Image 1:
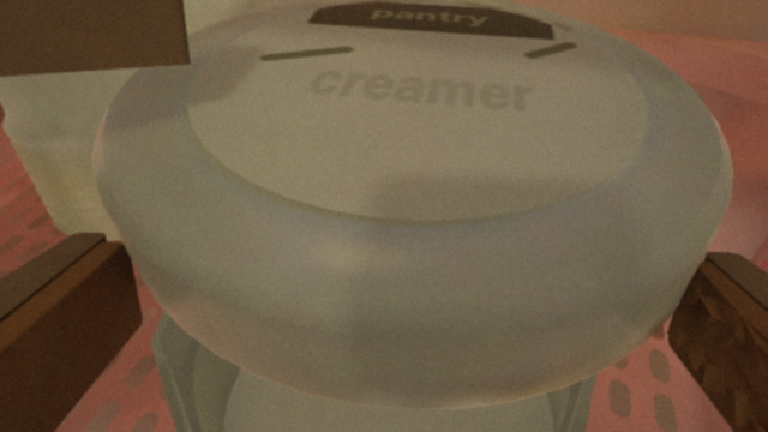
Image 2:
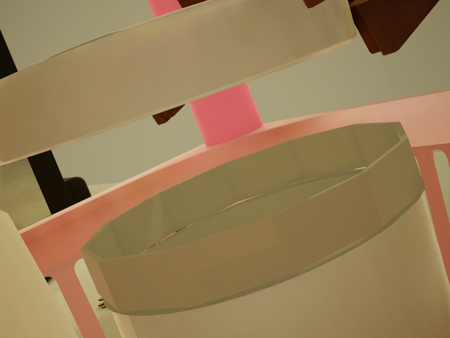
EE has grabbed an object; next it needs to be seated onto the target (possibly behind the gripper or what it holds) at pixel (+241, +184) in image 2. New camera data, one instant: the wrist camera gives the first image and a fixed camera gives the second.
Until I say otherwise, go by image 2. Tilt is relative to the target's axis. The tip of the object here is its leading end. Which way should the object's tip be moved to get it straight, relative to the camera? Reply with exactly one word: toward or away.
away

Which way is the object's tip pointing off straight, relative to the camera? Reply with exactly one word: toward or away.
toward

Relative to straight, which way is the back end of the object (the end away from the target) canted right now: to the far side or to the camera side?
Far side

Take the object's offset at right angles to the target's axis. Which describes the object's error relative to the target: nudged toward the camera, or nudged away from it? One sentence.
It's nudged toward the camera.

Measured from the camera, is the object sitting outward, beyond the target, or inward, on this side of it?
Inward

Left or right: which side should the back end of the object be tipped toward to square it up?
Left

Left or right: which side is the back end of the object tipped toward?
Right

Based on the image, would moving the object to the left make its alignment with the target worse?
Yes

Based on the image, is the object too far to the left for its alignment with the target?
Yes
